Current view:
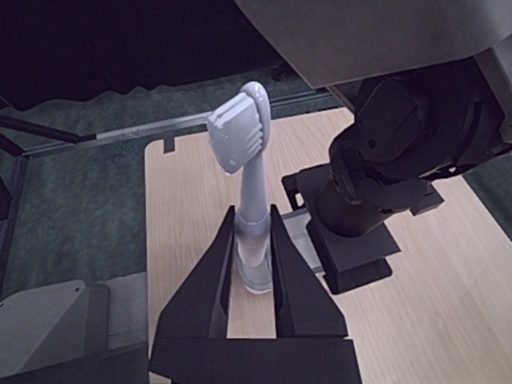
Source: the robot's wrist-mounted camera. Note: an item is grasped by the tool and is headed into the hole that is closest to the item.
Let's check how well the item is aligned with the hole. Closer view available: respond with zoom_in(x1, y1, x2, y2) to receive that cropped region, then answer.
zoom_in(180, 200, 310, 330)
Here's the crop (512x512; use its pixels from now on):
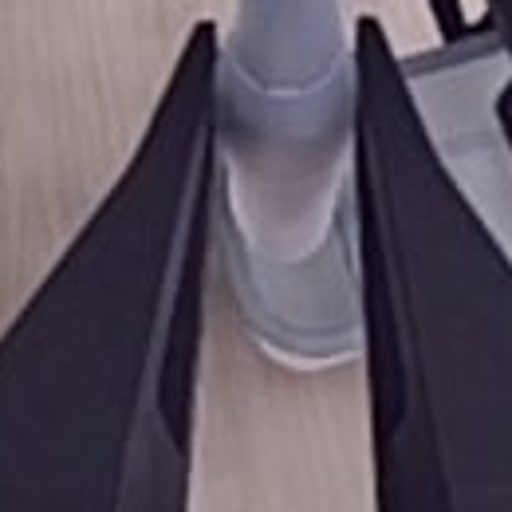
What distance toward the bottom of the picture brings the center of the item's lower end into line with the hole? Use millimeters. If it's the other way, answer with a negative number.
-1.8
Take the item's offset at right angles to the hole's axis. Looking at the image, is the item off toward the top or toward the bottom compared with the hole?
It's off toward the bottom of the image.
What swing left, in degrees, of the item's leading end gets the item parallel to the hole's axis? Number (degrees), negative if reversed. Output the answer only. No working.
-1
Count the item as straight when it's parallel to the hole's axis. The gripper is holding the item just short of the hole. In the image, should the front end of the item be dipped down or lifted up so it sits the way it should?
down
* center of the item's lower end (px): [285, 218]
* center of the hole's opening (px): [286, 221]
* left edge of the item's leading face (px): [242, 218]
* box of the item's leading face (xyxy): [242, 176, 327, 263]
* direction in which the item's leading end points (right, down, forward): [-0.01, 0.42, 0.91]
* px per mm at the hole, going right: 3.4
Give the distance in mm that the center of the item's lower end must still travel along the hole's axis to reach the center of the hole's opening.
Can't tell exactly when looking along the axis: roughly 0 to 25 mm. A side view would help.
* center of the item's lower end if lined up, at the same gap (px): [285, 212]
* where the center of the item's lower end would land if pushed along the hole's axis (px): [285, 227]
